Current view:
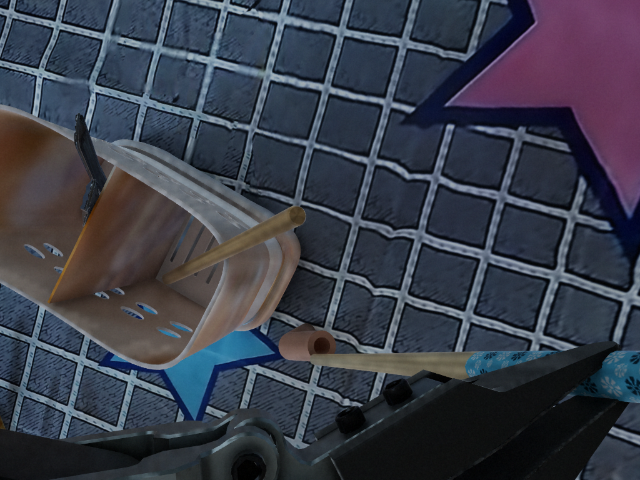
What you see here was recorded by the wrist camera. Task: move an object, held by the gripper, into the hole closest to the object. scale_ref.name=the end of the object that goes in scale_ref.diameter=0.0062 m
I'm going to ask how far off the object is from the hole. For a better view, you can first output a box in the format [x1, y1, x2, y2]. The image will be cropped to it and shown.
[260, 320, 360, 420]
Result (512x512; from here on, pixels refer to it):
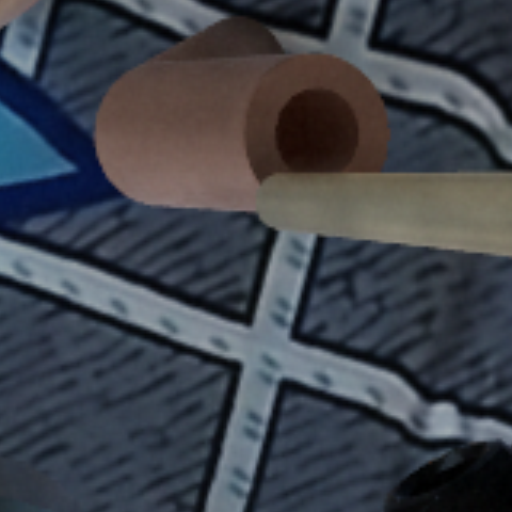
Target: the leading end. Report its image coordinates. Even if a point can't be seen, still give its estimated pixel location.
(279, 201)
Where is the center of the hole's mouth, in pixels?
(317, 133)
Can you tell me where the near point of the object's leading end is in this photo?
(252, 200)
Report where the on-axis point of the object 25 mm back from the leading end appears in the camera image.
(352, 205)
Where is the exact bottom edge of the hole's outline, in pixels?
(316, 180)
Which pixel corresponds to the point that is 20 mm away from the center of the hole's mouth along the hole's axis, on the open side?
(397, 134)
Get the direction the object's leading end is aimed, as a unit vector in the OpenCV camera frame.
[-0.29, 0.18, 0.94]
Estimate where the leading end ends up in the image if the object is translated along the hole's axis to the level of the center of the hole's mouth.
(268, 200)
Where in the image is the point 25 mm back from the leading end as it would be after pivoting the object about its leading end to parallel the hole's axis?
(380, 207)
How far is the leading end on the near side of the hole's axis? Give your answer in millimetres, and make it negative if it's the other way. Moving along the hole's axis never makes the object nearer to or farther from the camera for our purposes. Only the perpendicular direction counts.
5
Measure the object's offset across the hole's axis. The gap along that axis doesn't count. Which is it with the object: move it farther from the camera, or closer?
Move it farther from the camera, 5 mm.
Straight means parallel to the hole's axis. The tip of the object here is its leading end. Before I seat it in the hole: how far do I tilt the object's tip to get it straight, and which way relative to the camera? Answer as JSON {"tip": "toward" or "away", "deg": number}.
{"tip": "toward", "deg": 7}
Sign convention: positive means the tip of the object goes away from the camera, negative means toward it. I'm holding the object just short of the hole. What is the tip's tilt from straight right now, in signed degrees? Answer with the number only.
7
